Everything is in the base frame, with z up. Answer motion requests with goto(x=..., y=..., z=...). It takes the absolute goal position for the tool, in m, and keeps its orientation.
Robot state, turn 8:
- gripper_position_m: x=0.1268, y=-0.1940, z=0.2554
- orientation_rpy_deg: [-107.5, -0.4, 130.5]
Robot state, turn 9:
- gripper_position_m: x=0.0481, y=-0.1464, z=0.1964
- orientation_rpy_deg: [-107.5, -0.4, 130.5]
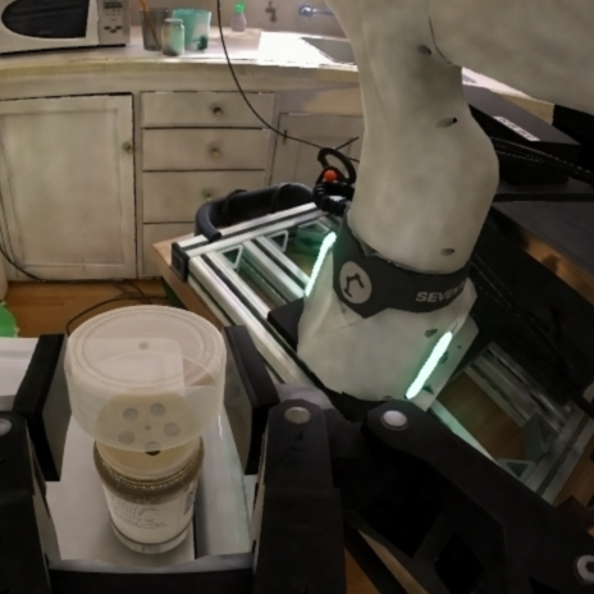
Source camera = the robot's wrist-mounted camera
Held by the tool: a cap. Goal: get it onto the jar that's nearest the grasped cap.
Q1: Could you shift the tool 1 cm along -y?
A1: goto(x=0.0481, y=-0.1564, z=0.1964)
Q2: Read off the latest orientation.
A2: [-107.5, -0.4, 130.5]
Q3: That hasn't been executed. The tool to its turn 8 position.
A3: goto(x=0.1268, y=-0.1940, z=0.2554)
